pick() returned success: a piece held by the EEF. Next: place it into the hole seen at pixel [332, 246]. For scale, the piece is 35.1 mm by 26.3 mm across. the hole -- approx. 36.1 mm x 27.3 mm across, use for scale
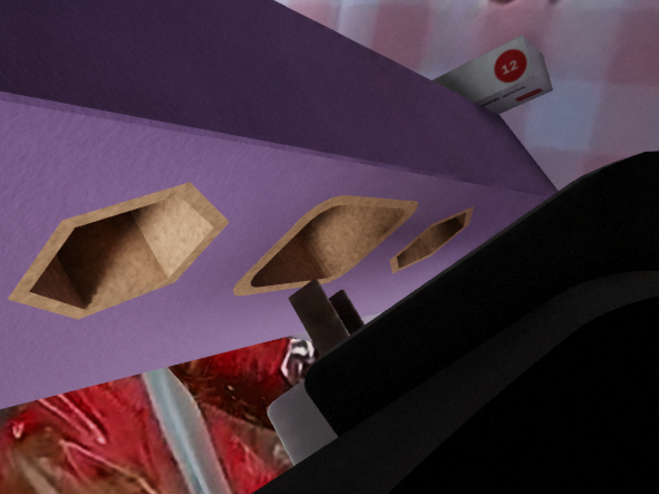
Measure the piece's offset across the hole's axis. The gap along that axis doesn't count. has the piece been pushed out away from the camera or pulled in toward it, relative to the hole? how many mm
pulled in toward the camera, 21.0 mm
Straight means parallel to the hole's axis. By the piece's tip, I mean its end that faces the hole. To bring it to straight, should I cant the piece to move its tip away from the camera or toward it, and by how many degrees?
Tip toward the camera, 4°
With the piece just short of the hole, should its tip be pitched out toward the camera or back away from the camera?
Out toward the camera
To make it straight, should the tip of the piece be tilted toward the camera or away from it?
The tip should be tilted 4° toward the camera.
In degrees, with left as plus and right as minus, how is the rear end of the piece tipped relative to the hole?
+2°
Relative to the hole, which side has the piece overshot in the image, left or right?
Left
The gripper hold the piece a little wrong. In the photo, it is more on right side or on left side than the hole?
Left side
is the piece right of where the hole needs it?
no
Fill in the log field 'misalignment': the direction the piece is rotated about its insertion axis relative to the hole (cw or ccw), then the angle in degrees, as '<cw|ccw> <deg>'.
cw 16
